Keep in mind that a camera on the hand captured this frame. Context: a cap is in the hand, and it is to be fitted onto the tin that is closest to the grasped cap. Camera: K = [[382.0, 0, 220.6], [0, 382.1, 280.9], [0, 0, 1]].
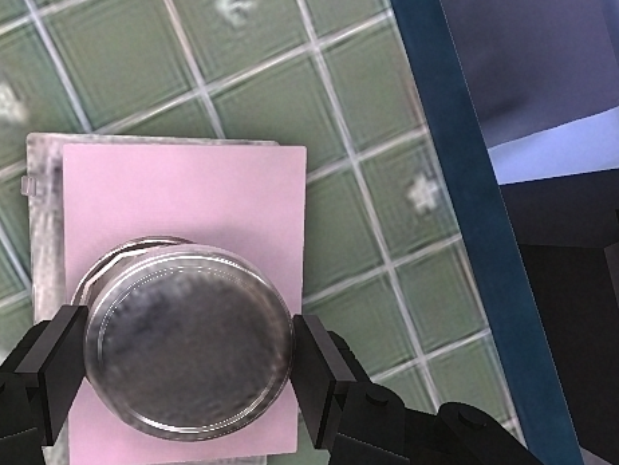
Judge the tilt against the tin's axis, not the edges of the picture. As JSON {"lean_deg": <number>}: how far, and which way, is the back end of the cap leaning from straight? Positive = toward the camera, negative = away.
{"lean_deg": -9}

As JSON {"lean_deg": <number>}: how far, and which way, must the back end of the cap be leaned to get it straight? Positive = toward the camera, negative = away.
{"lean_deg": 9}

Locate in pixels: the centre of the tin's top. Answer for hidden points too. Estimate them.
[159, 330]

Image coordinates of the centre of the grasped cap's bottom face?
[191, 342]

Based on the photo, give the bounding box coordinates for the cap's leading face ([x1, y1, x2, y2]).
[89, 244, 290, 426]

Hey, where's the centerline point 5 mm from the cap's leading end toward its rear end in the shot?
[191, 349]

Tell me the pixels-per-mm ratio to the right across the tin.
2.9

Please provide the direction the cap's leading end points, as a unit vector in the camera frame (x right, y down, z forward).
[-0.06, -0.30, 0.95]

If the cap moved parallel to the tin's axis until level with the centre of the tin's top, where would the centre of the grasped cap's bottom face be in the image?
[191, 335]
